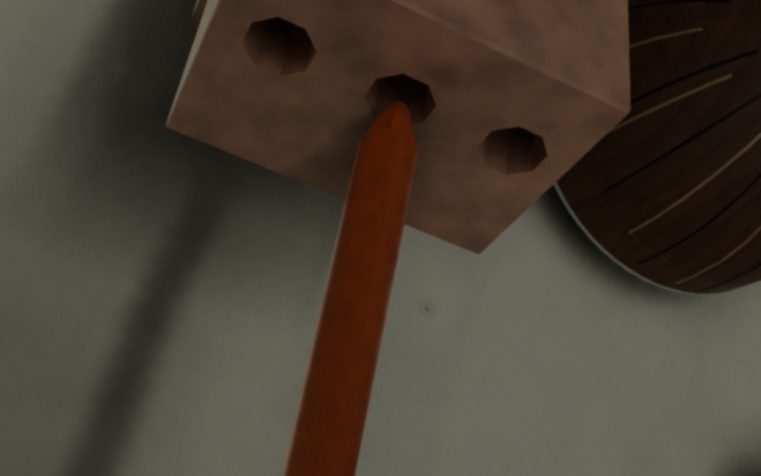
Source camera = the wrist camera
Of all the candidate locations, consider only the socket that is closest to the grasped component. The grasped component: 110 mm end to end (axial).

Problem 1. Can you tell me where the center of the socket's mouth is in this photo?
(400, 101)
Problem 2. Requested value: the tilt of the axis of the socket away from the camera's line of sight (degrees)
44
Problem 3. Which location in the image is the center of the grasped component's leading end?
(397, 107)
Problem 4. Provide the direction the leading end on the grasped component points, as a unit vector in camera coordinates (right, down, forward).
[0.20, -0.88, 0.44]
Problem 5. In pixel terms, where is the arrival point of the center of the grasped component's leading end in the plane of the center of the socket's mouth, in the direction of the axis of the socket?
(397, 105)
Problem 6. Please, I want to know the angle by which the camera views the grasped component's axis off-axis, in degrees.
50
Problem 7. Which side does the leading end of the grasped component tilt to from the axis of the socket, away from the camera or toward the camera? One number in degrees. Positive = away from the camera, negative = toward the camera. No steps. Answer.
-6
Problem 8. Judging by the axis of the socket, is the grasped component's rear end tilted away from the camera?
Yes
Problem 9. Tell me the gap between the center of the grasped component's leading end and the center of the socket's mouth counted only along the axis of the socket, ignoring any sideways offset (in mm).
0.4
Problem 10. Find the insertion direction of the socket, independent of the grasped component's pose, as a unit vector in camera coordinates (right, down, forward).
[0.15, -0.84, 0.53]
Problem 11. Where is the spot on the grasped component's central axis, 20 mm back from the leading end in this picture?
(366, 249)
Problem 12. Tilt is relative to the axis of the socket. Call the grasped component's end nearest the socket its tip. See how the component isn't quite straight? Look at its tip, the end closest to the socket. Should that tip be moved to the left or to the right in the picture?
Left
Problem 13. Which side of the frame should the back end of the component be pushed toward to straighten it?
Right
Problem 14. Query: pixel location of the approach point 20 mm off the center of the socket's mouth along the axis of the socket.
(379, 234)
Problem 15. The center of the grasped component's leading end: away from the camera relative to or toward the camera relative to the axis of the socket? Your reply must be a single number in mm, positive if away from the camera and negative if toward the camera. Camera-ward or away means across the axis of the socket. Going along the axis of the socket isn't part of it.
0.7
